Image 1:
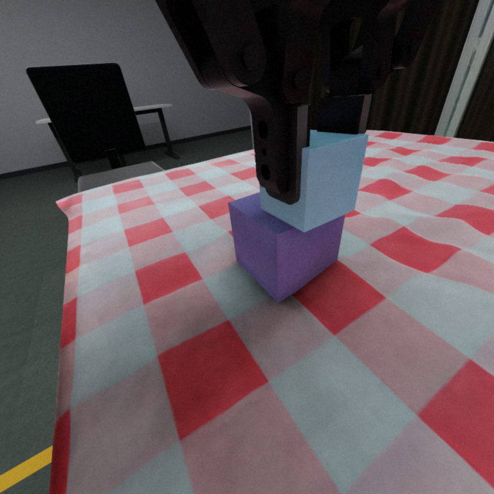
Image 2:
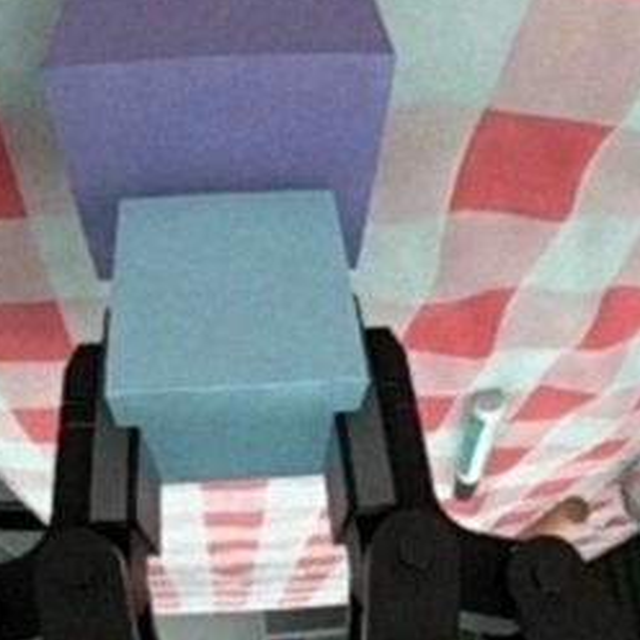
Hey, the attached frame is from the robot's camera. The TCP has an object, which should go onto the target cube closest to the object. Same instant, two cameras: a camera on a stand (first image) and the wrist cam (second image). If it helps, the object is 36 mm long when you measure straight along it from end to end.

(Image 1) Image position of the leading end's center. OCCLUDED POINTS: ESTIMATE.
(305, 209)

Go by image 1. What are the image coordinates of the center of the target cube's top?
(283, 202)

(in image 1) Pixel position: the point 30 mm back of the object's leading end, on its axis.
(308, 151)

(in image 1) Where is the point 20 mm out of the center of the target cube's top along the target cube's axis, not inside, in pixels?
(283, 169)

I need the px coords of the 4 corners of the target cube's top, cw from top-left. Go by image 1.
(227, 202), (288, 181), (348, 203), (276, 234)

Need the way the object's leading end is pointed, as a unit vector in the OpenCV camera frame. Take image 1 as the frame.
[0.09, 0.83, 0.56]

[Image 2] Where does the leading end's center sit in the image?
(228, 260)

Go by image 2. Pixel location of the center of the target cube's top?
(223, 185)

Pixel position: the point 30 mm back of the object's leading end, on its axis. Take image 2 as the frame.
(238, 408)

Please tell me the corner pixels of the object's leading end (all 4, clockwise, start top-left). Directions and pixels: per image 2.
(119, 198), (333, 188), (315, 310), (145, 319)

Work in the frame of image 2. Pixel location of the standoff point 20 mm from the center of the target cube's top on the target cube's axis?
(227, 283)

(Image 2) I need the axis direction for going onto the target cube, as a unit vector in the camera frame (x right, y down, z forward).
[-0.07, -0.83, 0.55]

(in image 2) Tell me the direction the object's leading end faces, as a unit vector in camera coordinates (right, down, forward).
[-0.08, -0.82, 0.56]

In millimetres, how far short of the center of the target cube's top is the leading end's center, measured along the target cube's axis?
1.8 mm

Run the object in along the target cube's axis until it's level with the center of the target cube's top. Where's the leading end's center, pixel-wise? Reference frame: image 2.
(228, 252)

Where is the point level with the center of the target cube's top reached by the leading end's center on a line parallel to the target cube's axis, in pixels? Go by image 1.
(305, 212)

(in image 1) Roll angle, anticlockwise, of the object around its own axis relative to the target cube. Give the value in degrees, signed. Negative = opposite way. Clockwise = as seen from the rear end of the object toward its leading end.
0

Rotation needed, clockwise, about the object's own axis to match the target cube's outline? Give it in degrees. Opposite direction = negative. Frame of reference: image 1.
0

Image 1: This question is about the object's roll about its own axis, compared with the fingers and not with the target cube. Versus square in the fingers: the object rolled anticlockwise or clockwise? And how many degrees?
clockwise, 1 deg

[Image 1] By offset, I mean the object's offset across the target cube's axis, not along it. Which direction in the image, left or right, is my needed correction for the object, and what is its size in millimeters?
Left, 12.2 mm

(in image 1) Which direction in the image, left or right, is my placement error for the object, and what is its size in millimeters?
Right, 12.2 mm

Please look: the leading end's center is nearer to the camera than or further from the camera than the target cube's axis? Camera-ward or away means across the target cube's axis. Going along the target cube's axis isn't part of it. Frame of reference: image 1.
nearer

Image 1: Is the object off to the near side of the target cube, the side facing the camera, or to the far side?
near
